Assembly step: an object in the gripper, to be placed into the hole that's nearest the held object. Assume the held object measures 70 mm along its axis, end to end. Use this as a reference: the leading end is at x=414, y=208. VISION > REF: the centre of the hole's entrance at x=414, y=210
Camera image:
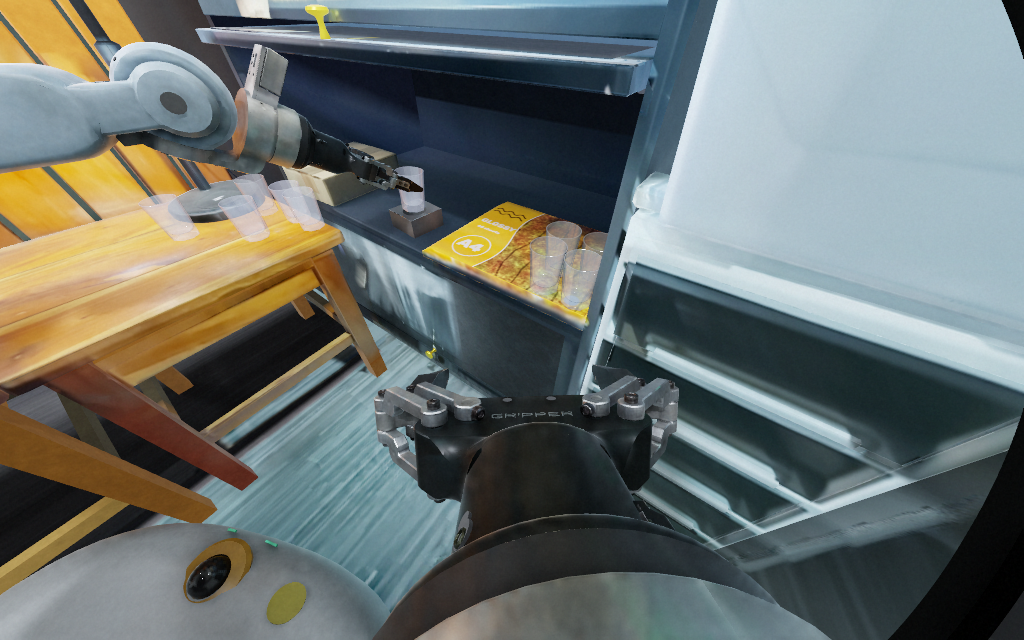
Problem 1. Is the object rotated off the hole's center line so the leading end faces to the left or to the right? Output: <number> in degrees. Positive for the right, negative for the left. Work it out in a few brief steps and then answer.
Leading end at x=414, y=208
50 mm back along its center line: x=410, y=182
If it were straight, that would be at x=408, y=182
The difference has a component of 1.8 px to the right
At about 0.56 px/mm, that's 1.8 / 0.56 = 3.2 mm
Its top leans asin(3.2 / 50) = 4° that way, so its leading end points to the left
=> -4

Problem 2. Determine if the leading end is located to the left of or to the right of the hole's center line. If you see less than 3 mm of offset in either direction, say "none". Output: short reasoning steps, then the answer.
Leading end at x=414, y=208, hole at x=414, y=210
Gap along the axis ≈ 3.5 mm
Pushed straight in, it lands at x=414, y=210
Its miss has a component of 0.1 px to the right
Scale that way ≈ 0.52 px/mm
Offset = 0.1 / 0.52 = 0.2 mm
=> none

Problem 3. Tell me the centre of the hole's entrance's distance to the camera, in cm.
67.4 cm

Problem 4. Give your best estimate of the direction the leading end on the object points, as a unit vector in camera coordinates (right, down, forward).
[-0.08, 0.73, 0.68]

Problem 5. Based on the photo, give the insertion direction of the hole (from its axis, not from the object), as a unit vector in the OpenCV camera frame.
[-0.02, 0.71, 0.71]

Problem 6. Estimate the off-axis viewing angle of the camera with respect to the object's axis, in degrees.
66
